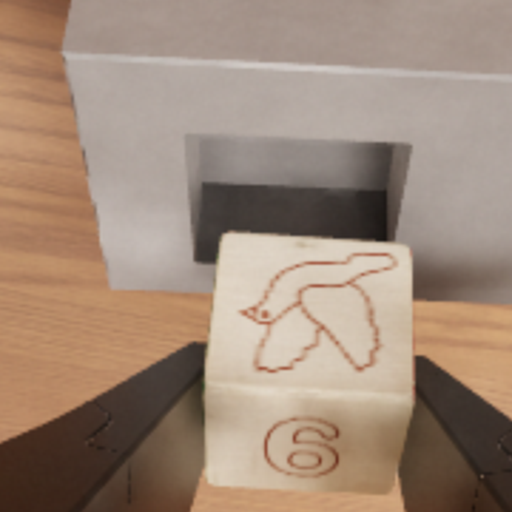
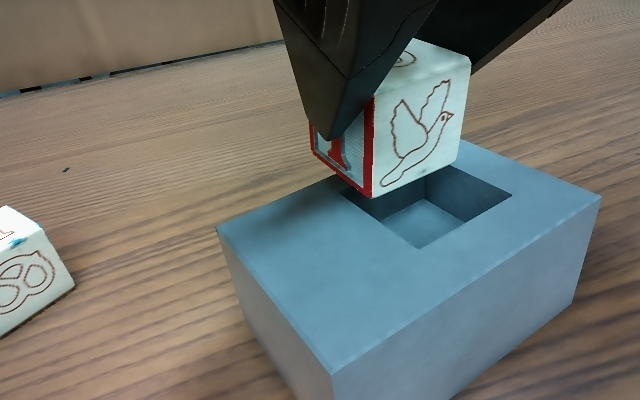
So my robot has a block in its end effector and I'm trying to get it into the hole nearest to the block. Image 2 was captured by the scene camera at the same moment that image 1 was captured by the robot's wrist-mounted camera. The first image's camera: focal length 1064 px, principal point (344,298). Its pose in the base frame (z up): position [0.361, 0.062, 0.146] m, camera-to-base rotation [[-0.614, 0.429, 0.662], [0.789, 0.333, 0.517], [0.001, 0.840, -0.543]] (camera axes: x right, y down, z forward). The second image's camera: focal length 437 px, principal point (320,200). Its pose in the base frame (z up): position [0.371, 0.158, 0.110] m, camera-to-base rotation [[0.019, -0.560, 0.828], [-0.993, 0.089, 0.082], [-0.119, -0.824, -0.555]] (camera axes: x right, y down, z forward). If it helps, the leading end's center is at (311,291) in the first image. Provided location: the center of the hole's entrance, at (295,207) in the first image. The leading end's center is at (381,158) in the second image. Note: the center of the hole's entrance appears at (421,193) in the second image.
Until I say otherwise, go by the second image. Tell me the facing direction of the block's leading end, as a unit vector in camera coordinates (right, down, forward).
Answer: [0.05, 0.80, 0.60]

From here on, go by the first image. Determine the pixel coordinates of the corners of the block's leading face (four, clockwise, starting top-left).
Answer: (220,227), (411,240), (390,348), (222,337)

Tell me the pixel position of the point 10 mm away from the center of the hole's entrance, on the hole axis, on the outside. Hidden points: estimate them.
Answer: (293,258)

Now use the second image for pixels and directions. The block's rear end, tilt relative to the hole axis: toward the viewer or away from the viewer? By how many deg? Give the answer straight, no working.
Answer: toward, 2.6°

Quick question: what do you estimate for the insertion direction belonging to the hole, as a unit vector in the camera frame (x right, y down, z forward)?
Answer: [0.12, 0.82, 0.55]

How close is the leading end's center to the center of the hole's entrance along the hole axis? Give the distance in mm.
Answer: 7.4 mm

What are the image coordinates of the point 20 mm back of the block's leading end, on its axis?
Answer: (383,93)

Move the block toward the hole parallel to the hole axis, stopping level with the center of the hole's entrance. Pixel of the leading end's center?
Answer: (382,180)

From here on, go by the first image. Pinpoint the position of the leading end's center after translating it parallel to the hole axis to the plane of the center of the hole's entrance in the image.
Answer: (312,255)

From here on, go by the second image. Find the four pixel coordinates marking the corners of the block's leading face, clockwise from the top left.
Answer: (310,153), (388,124), (456,163), (371,202)

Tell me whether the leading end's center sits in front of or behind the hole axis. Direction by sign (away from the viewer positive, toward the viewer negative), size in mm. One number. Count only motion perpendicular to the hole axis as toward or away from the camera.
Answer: 7.8

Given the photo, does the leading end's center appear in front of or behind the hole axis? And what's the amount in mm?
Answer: behind, 7.8 mm

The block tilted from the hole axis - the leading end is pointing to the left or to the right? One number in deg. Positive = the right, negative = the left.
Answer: -4.4

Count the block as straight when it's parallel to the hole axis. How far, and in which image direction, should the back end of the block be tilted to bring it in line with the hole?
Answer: 4.4° to the left

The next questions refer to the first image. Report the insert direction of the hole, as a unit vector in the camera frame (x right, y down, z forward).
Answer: [0.00, -0.84, 0.54]

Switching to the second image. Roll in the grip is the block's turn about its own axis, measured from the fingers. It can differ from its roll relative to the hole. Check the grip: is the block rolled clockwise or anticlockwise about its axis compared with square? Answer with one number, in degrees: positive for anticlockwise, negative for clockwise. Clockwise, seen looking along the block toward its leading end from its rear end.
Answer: -0.8

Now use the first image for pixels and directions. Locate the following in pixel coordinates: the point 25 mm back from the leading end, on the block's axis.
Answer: (305,419)

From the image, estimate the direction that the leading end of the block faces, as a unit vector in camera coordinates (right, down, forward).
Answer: [0.02, -0.79, 0.61]

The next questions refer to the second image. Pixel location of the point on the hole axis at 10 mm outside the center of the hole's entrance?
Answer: (422,162)

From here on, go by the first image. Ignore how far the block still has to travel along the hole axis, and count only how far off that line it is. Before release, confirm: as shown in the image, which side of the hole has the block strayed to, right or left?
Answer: Right

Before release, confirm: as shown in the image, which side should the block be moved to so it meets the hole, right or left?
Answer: Left
